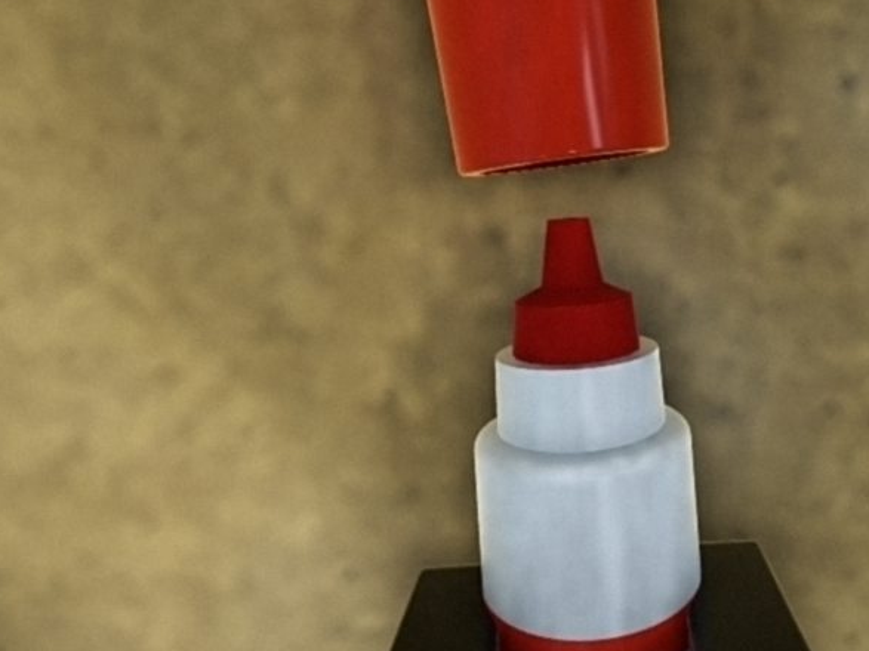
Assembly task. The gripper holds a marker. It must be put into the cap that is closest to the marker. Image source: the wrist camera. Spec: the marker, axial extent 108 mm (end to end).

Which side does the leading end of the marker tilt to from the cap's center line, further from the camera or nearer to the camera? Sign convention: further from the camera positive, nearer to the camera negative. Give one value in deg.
1
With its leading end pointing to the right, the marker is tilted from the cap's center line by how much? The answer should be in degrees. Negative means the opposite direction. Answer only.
4
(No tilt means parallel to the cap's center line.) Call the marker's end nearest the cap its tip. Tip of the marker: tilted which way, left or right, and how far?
4° to the right
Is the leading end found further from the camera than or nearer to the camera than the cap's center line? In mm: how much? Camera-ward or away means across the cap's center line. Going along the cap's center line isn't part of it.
Can't tell exactly from this view: probably between 11.0 mm nearer and 1.0 mm further. I'd look again from closer, or from another side.
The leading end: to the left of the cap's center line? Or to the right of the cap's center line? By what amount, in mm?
left, 0.3 mm
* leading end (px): (567, 218)
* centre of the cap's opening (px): (564, 162)
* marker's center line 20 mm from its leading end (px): (585, 479)
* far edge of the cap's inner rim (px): (564, 165)
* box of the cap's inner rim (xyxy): [479, 150, 649, 174]
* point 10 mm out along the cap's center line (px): (581, 288)
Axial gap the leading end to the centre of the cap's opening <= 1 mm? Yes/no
no
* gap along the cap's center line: 4.3 mm
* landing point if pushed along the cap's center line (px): (560, 162)
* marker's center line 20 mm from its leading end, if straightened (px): (602, 475)
